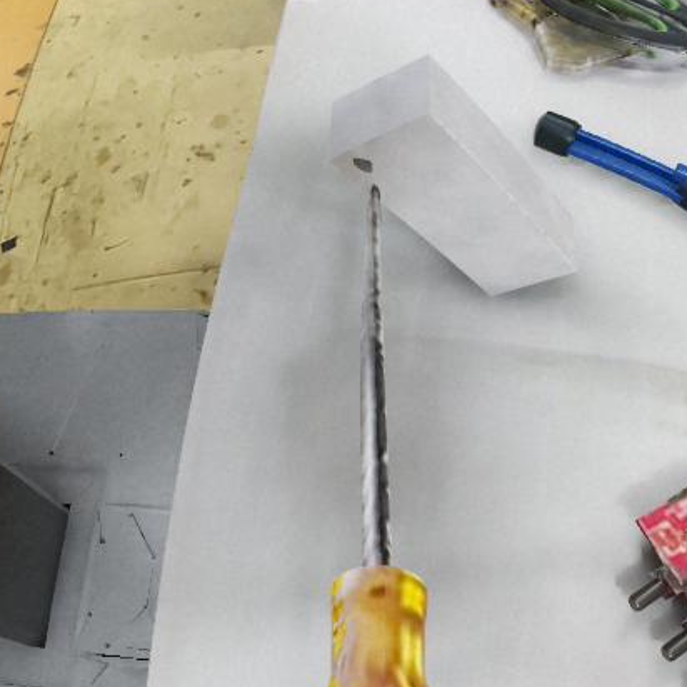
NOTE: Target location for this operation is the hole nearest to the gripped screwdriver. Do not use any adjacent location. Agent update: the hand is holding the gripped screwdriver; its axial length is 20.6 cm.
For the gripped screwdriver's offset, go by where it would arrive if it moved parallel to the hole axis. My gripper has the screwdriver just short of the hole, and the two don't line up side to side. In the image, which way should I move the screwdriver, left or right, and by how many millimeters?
Left, 3.3 mm
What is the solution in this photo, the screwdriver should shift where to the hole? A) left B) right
A
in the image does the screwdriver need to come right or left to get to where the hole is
left
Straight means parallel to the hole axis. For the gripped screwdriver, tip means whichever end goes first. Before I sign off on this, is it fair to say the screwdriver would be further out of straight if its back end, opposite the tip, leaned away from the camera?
No
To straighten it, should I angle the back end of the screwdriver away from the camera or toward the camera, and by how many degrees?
Away from the camera, 17 degrees
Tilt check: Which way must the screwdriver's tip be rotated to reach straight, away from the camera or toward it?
The tip must be rotated 17° toward the camera.
